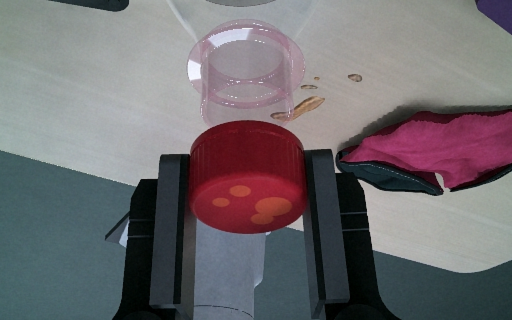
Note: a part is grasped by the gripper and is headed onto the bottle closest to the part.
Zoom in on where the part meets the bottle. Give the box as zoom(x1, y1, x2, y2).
zoom(130, 30, 360, 260)
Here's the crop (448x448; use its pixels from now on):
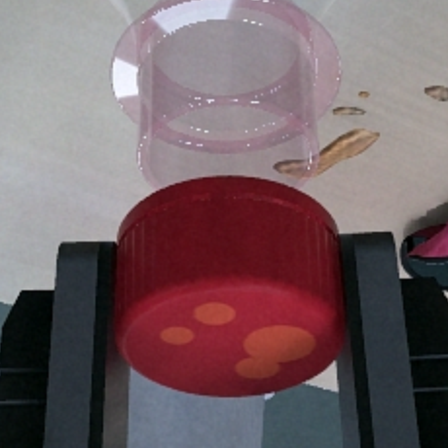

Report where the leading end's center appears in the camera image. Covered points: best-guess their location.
(228, 244)

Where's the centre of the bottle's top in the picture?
(228, 161)

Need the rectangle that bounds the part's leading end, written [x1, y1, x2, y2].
[116, 174, 339, 304]

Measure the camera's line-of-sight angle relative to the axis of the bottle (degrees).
52 degrees

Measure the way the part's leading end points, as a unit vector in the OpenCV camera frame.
[-0.01, -0.82, 0.57]

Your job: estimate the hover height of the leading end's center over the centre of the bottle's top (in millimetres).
11 mm

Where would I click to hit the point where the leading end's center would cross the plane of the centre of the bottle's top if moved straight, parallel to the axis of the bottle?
(228, 175)

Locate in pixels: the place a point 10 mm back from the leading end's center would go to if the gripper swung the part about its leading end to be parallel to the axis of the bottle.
(229, 310)

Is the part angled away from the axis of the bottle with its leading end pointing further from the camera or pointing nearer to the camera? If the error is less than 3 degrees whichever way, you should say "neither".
neither

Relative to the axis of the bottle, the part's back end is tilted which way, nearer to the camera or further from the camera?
nearer

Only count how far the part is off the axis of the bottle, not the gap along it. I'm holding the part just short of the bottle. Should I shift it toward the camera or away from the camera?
I should shift it toward the camera.
